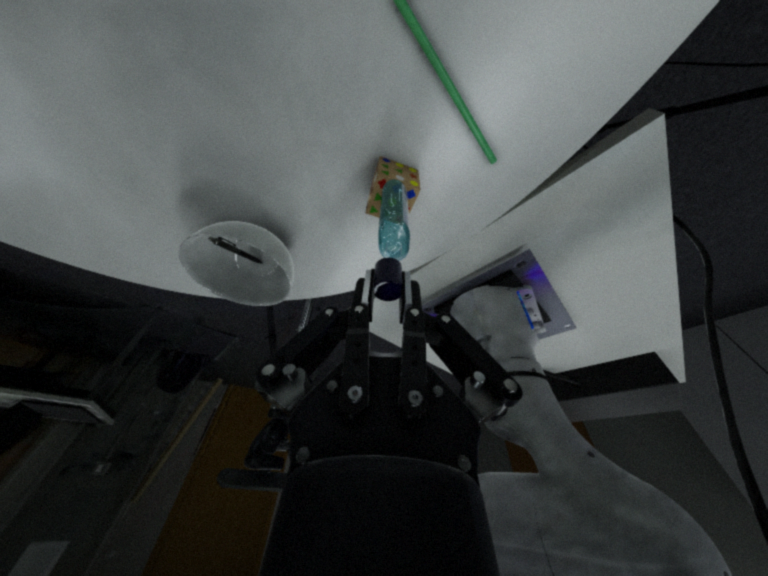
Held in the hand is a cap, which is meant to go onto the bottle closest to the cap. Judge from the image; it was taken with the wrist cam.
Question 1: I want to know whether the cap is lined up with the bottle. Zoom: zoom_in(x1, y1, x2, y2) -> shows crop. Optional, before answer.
zoom_in(340, 200, 470, 330)
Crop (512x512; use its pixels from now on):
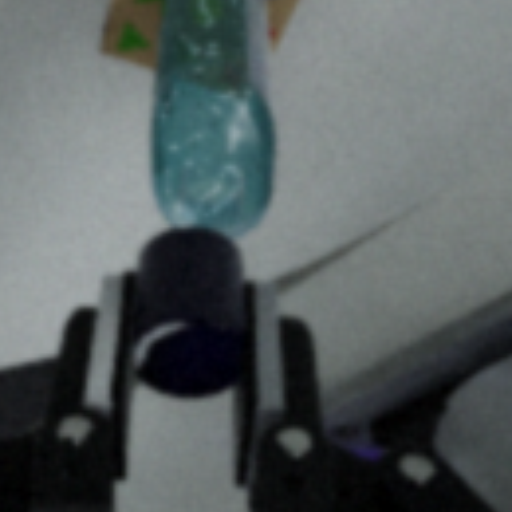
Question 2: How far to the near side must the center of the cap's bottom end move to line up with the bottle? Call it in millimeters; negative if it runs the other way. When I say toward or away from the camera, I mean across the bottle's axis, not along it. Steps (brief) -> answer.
Leading end at (190, 266), bottle at (210, 177)
Gap along the axis ≈ 39.3 mm
Pushed straight on, it lands at (193, 150)
Its miss has a component of 26.3 px to the near side
Scale that way ≈ 3.38 px/mm
Offset = 26.3 / 3.38 = 7.8 mm
So: -7.8
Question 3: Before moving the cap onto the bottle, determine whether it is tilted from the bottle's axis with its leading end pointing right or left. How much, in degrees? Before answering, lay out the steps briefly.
Leading end at (190, 266)
20 mm back along its center line: (190, 337)
If it were straight, that would be at (188, 339)
The difference has a component of 1.9 px right
At about 5.18 px/mm, that's 1.9 / 5.18 = 0.4 mm
Its back end leans asin(0.4 / 20) = 1° that way, so its leading end points left
So: Left, 1°
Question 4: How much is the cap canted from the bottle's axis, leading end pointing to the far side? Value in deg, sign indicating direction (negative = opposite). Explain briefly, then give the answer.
If it were straight, the cap would be seen about 44° from end-on
It's seen about 42° from end-on
Its back end leans 44 - 42 = 2° to the near side, so its leading end points to the far side
So: 2
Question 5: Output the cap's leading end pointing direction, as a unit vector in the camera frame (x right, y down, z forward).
[0.01, -0.74, 0.68]
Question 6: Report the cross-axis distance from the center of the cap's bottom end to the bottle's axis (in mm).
8.8 mm
